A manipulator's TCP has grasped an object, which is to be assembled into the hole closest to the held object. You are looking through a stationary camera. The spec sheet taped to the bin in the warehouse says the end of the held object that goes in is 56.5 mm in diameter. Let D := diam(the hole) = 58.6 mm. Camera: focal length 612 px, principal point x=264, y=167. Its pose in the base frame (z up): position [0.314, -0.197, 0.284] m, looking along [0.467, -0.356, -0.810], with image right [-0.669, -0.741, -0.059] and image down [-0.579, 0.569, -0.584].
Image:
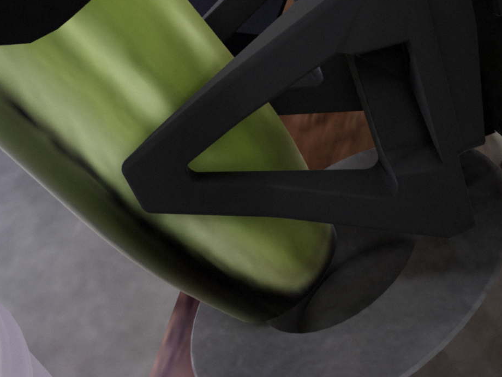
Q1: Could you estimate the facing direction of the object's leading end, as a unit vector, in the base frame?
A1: [-0.62, -0.20, -0.76]
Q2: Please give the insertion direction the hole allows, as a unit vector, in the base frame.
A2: [-0.61, -0.14, -0.78]
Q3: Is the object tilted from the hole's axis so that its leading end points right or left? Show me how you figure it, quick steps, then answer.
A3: Leading end at x=283, y=268
50 mm back along its center line: x=183, y=164
If it were straight, that would be at x=191, y=158
The difference has a component of 10.0 px left
At about 3.34 px/mm, that's 10.0 / 3.34 = 3.0 mm
Its tail end leans asin(3.0 / 50) = 3° that way, so its leading end points right
So: right
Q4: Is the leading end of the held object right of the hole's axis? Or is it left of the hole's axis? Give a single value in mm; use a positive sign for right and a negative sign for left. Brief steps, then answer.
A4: Leading end at x=283, y=268, hole at x=332, y=257
Gap along the axis ≈ 2.7 mm
Pushed straight in, it lands at x=287, y=273
Its miss has a component of 45.8 px left
Scale that way ≈ 3.06 px/mm
Offset = 45.8 / 3.06 = 15.0 mm
So: -15.0
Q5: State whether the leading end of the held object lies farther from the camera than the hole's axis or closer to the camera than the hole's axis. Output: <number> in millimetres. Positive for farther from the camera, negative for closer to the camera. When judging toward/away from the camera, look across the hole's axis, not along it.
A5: +9.4
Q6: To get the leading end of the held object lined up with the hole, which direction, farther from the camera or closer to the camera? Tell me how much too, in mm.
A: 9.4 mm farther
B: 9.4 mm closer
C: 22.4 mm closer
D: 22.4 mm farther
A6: B
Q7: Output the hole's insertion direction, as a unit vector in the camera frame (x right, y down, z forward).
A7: [0.56, 0.73, 0.40]
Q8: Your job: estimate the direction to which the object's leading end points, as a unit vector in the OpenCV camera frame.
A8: [0.61, 0.69, 0.39]
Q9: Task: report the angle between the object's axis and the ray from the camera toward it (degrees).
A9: 59
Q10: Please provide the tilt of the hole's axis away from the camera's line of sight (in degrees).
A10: 56
